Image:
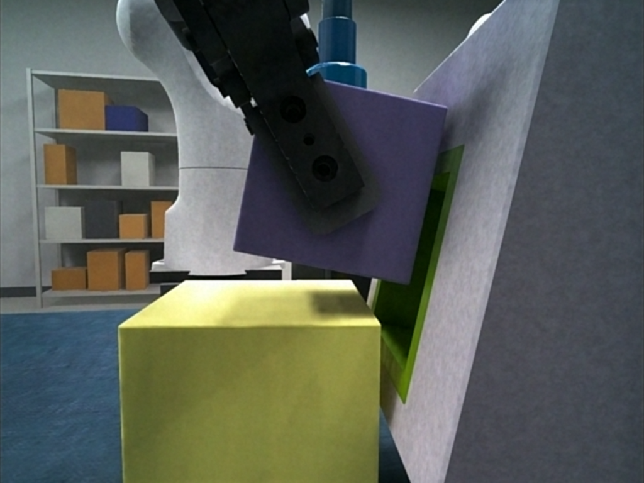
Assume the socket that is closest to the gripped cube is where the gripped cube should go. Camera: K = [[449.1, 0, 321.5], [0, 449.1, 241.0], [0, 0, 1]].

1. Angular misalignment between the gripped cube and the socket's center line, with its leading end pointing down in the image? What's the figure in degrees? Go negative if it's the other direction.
-1

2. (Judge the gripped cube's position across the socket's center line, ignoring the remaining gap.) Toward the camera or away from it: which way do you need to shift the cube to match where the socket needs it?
Toward

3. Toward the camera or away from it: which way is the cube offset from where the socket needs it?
Away

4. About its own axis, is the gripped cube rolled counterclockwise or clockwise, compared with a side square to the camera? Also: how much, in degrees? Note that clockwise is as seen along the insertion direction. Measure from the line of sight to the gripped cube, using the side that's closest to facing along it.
counterclockwise, 3°
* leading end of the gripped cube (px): (407, 198)
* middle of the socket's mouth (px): (403, 261)
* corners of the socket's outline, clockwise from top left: (402, 182), (450, 171), (404, 372), (372, 320)
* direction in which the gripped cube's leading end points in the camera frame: [0.98, 0.19, 0.06]
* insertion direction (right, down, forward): [0.98, 0.20, 0.06]
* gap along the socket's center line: 3 mm
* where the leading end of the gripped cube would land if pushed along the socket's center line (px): (415, 200)
